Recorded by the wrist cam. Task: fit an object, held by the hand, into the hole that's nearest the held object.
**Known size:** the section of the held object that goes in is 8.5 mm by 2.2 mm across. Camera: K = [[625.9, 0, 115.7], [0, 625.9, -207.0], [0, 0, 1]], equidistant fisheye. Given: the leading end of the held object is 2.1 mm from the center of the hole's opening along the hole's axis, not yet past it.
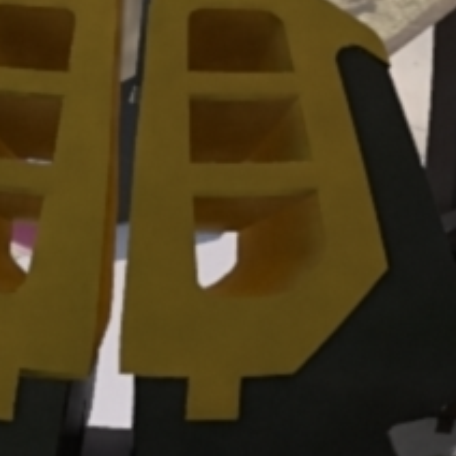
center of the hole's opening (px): (156, 100)
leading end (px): (114, 78)
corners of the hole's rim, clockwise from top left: (135, 84), (184, 99), (179, 116), (128, 101)
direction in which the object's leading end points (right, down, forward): [-0.02, 0.84, 0.54]
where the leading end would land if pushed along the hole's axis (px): (114, 83)

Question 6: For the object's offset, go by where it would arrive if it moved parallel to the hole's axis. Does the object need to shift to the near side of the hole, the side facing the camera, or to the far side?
near

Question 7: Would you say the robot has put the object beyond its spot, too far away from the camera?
Yes

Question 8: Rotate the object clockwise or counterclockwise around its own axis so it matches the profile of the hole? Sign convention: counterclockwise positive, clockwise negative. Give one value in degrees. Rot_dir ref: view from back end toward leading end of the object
-22

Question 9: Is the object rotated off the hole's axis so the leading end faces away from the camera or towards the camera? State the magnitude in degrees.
Can't tell exactly from this view: probably between 16 deg towards and 14 deg away. A closer look or another angle would help.

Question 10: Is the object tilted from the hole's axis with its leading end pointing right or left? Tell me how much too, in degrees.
Can't tell exactly from this view: probably between 24 deg left and 5 deg right. I'd look again from closer, or from another side.
